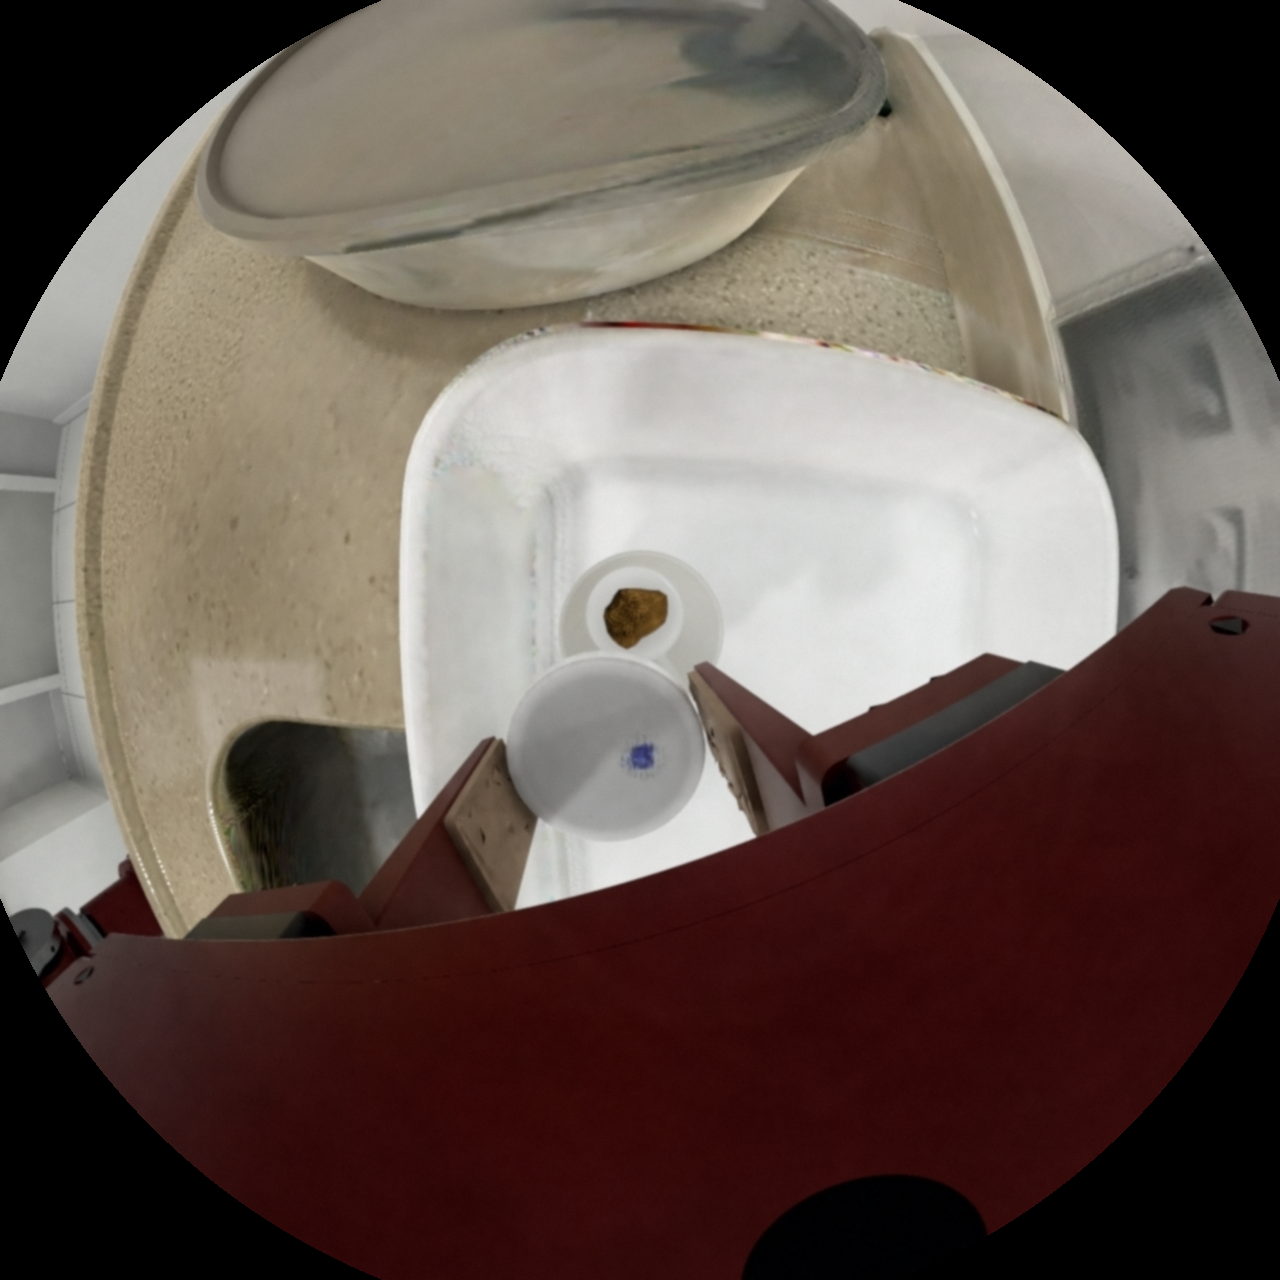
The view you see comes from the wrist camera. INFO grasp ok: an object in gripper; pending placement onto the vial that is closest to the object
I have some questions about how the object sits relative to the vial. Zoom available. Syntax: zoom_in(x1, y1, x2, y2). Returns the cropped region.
zoom_in(320, 420, 900, 1000)
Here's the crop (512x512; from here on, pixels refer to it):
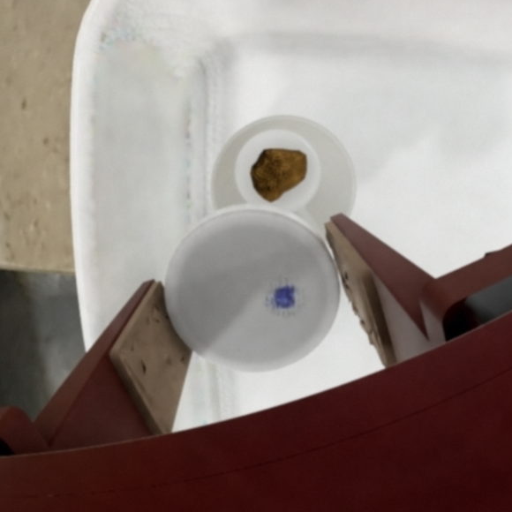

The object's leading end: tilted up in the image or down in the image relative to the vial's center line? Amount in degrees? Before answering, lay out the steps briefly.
Leading end at [252, 285]
10 mm back along its center line: [251, 299]
If it were straight, that would be at [251, 300]
The difference has a component of 0.2 px up in the image
At about 3.86 px/mm, that's 0.2 / 3.86 = 0.1 mm
Its back end leans asin(0.1 / 10) = 1° that way, so its leading end points down in the image
Final answer: Down, 1°

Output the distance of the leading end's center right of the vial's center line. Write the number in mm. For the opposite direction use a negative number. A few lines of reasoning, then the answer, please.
Leading end at [252, 285], vial at [284, 189]
Gap along the axis ≈ 8.0 mm
Pushed straight on, it lands at [253, 275]
Its miss has a component of 31.5 px left
Scale that way ≈ 3.68 px/mm
Offset = 31.5 / 3.68 = 8.6 mm
Final answer: -8.6

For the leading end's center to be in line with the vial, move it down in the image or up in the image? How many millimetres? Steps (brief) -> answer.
Leading end at [252, 285], vial at [284, 189]
Gap along the axis ≈ 8.0 mm
Pushed straight on, it lands at [253, 275]
Its miss has a component of 86.7 px down in the image
Scale that way ≈ 3.58 px/mm
Offset = 86.7 / 3.58 = 24.2 mm
Final answer: Up, 24.2 mm

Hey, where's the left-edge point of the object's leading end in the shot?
[170, 285]

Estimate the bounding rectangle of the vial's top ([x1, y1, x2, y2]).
[210, 114, 357, 260]

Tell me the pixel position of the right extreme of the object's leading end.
[335, 283]

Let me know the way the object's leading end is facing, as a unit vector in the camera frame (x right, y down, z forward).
[-0.05, -0.13, 0.99]

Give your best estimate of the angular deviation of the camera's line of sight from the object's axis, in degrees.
20°

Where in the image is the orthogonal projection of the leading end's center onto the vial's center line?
[285, 193]
